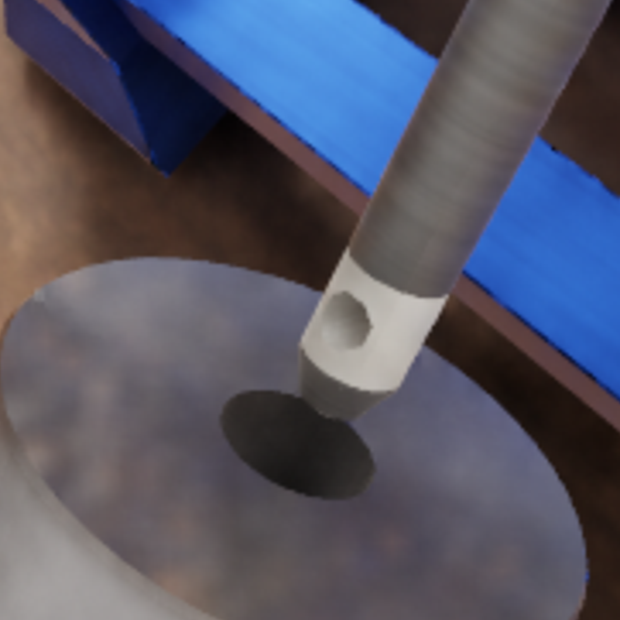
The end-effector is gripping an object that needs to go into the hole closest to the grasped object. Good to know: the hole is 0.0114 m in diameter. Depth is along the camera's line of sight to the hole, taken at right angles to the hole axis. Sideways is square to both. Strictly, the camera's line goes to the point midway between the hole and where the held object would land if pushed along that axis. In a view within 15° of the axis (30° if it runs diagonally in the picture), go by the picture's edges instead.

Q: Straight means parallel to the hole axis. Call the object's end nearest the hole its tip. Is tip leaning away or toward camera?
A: toward
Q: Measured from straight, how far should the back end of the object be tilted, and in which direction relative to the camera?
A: 2°, toward the camera
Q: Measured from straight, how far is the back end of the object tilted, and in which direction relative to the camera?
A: 2°, away from the camera
